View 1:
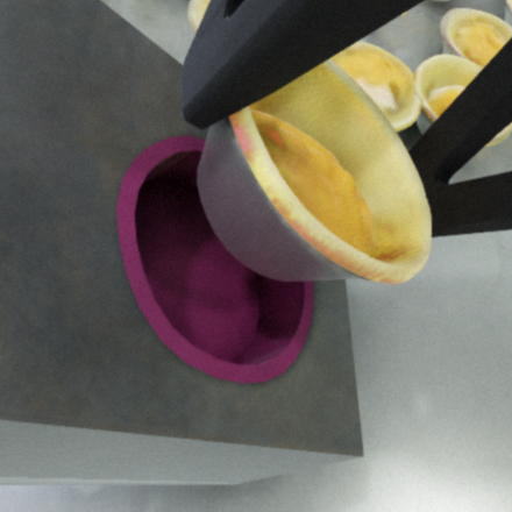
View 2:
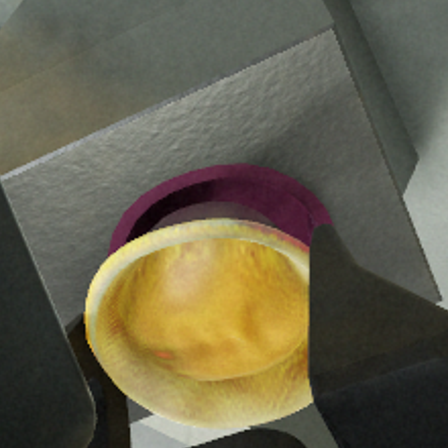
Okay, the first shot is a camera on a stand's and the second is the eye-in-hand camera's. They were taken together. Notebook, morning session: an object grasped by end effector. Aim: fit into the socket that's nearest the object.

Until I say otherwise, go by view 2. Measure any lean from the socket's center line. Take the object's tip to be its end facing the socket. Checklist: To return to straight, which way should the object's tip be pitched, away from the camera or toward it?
The tip should be pitched 3° toward the camera.
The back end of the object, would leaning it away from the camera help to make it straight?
Yes
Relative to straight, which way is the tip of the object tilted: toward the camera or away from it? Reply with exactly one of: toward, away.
away
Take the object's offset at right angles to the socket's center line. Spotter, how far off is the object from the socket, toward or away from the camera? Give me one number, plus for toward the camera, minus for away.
+6.4 mm
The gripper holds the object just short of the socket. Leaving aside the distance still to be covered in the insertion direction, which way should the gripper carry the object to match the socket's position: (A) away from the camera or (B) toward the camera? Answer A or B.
A
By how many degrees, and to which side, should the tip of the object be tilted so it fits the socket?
6° to the left
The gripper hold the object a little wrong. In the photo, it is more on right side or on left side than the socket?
Left side
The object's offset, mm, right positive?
-1.3 mm
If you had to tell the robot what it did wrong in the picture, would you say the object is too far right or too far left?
I'd say it's too far left.
